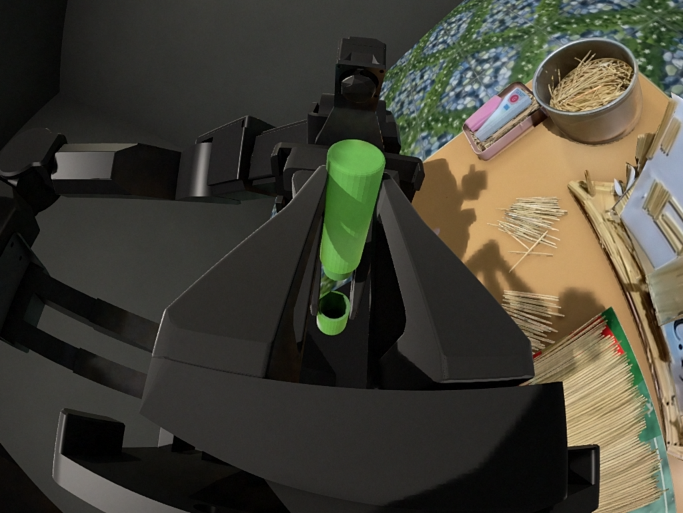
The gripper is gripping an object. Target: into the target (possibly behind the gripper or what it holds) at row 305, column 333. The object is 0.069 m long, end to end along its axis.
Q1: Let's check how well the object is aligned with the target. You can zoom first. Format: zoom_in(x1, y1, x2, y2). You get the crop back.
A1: zoom_in(280, 180, 450, 350)
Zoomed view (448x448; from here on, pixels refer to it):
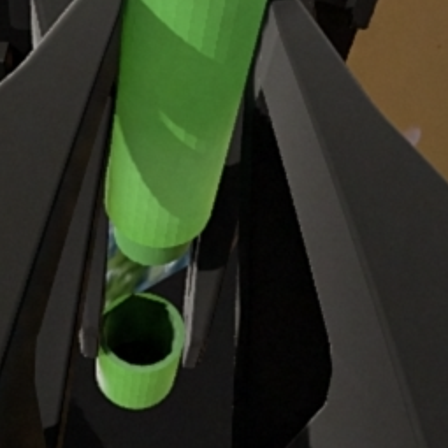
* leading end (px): [153, 232]
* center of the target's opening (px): [141, 331]
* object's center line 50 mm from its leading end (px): [184, 40]
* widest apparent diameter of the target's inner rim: 74 px
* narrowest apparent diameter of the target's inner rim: 66 px
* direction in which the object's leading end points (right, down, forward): [-0.10, 0.56, 0.82]
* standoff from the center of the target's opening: 29.3 mm
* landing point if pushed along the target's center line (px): [142, 302]

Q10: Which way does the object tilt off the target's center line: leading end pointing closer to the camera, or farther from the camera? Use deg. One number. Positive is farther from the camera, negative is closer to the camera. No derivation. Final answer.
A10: 0

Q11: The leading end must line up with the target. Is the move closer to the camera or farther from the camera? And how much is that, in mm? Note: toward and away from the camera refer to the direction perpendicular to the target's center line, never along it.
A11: closer, 7.1 mm
